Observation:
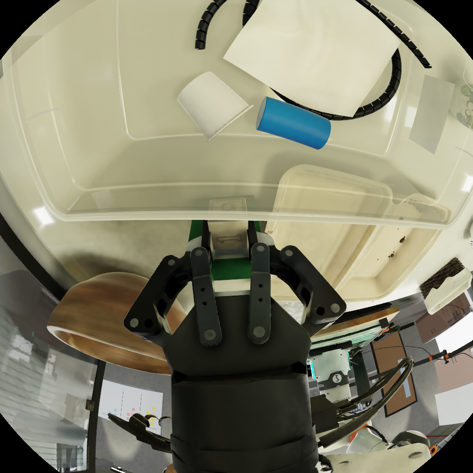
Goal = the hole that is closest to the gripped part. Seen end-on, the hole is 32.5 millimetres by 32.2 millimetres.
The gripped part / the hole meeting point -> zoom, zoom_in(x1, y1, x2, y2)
zoom_in(170, 180, 270, 280)
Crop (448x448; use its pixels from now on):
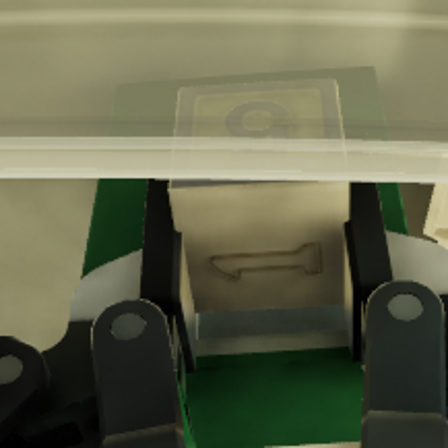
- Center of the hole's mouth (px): [268, 271]
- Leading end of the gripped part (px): [268, 253]
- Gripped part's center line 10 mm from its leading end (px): [264, 215]
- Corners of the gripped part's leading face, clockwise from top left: [196, 207], [338, 198], [349, 306], [189, 315]
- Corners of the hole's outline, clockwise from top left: [189, 221], [343, 211], [358, 329], [183, 340]
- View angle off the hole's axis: 45°
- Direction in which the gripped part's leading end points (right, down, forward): [0.04, 0.71, 0.70]
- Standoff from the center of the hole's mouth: 3.1 mm
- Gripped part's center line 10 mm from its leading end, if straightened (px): [264, 215]
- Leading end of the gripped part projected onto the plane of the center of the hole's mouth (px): [269, 265]
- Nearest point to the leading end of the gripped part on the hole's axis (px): [267, 260]

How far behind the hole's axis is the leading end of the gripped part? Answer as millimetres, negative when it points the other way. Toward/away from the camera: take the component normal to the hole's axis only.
+1.7

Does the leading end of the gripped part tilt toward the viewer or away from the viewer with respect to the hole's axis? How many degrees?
1° away

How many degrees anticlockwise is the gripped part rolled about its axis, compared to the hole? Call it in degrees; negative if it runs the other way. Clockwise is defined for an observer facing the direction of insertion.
0

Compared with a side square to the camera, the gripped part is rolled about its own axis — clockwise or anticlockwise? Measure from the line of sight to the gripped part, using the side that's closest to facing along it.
Clockwise

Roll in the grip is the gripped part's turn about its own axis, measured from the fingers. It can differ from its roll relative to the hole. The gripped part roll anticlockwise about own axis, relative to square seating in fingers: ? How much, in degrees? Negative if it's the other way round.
-1
